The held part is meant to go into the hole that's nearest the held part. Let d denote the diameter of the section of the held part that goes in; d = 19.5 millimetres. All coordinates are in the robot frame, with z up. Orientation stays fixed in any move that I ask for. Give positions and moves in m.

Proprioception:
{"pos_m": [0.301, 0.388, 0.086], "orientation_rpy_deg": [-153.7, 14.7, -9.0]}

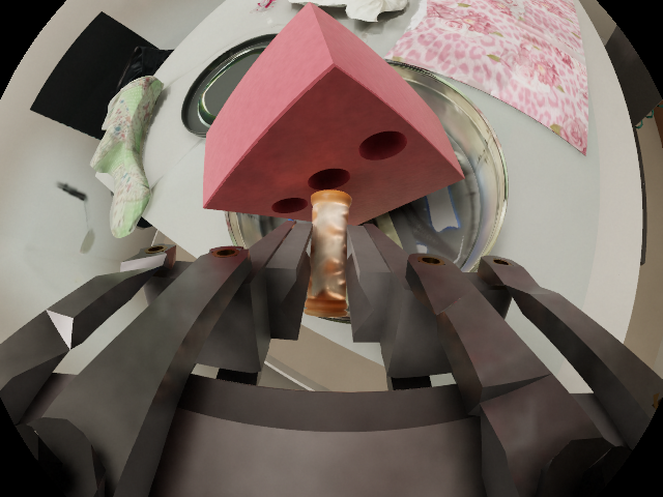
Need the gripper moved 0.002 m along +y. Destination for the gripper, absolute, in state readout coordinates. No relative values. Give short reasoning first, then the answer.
Now at [0.301, 0.388, 0.086]
Move by [0.000, 0.002, 0.000]
x: 0.301 + 0.000 = 0.301
y: 0.388 + 0.002 = 0.390
z: 0.086 + 0.000 = 0.086
Final answer: [0.301, 0.390, 0.086]
